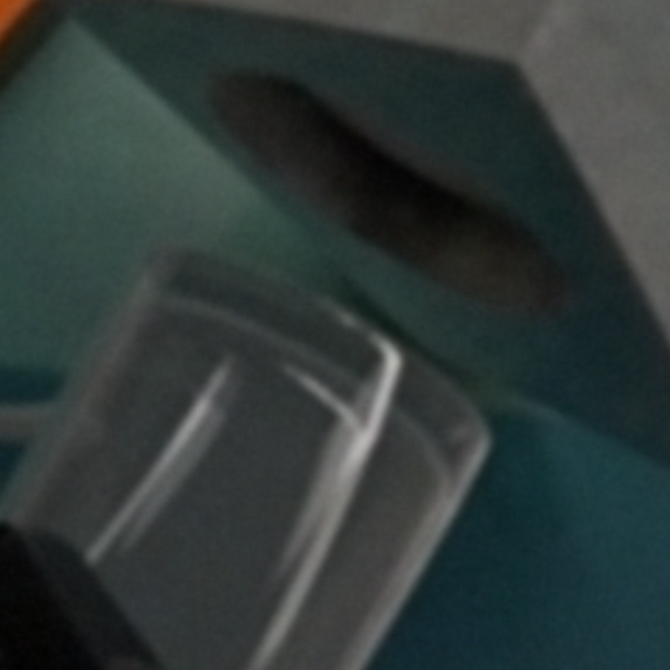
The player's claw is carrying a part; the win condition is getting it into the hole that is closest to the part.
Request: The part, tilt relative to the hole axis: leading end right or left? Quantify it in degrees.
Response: Left, 3°

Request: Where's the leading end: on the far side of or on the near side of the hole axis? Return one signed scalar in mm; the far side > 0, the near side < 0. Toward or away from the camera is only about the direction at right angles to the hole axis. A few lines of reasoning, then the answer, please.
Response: Leading end at (314, 352), hole at (384, 201)
Gap along the axis ≈ 26.3 mm
Pushed straight in, it lands at (390, 231)
Its miss has a component of 21.5 px to the far side
Scale that way ≈ 1.39 px/mm
Offset = 21.5 / 1.39 = 15.5 mm
Answer: 15.5

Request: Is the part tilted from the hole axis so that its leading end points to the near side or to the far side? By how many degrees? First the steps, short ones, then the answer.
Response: If it were straight, the part would be seen about 85° from end-on
It's seen about 77° from end-on
Its back end leans 85 - 77 = 8° to the near side, so its leading end points to the far side
Answer: Far side, 8°
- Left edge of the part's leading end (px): (145, 255)
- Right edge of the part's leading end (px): (482, 448)
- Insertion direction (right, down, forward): [0.54, -0.84, 0.07]
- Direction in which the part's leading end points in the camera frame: [0.50, -0.84, 0.21]
